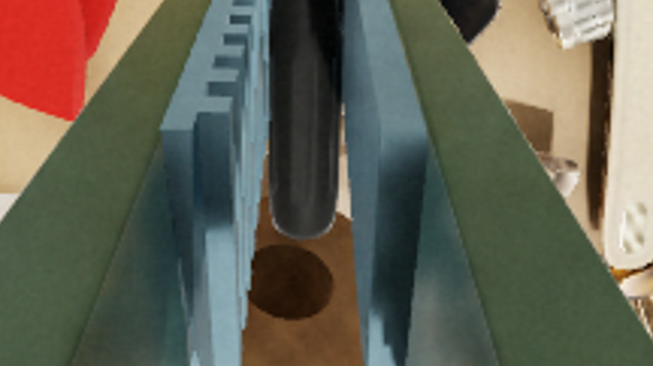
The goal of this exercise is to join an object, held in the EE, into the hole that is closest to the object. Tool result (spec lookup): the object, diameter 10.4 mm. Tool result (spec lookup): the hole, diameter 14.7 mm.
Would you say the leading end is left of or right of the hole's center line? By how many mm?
0.5 mm right

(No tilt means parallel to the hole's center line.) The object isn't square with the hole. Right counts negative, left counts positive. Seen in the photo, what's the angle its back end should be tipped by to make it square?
-10°

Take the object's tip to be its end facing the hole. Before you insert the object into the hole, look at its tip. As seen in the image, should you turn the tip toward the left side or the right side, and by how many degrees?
The left side, 10 degrees

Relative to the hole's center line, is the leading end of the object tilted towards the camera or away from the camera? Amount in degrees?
1° away

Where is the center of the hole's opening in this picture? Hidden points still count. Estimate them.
(287, 279)

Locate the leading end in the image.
(303, 222)

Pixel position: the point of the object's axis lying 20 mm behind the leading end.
(303, 108)

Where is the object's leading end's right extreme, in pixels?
(334, 225)

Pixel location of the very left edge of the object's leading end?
(272, 219)

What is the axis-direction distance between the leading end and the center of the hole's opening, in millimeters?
11.1

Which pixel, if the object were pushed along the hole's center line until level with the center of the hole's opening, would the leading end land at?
(291, 277)

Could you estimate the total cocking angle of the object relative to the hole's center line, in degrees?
10
